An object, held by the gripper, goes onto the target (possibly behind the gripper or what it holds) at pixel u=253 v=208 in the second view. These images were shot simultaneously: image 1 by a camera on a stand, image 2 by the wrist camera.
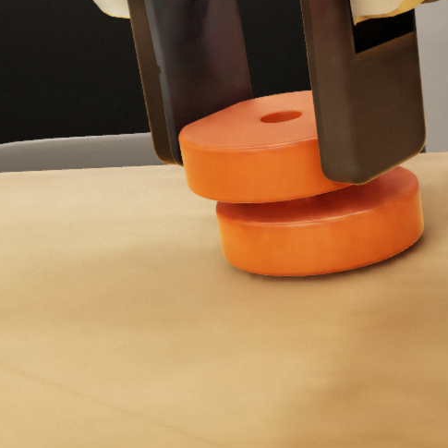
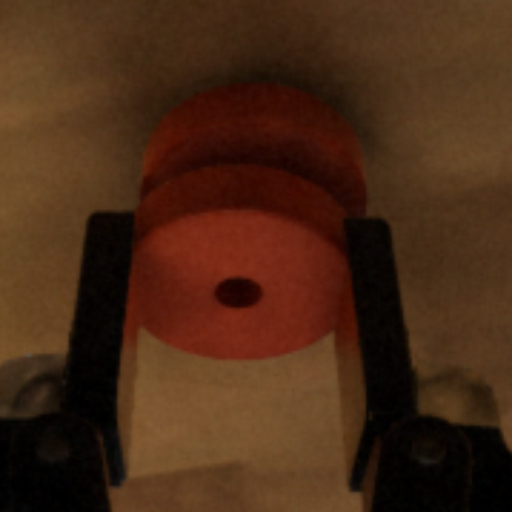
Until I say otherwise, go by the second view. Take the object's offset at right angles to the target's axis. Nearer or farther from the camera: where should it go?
nearer
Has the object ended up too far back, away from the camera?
Yes
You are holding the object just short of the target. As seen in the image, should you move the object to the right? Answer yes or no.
Yes
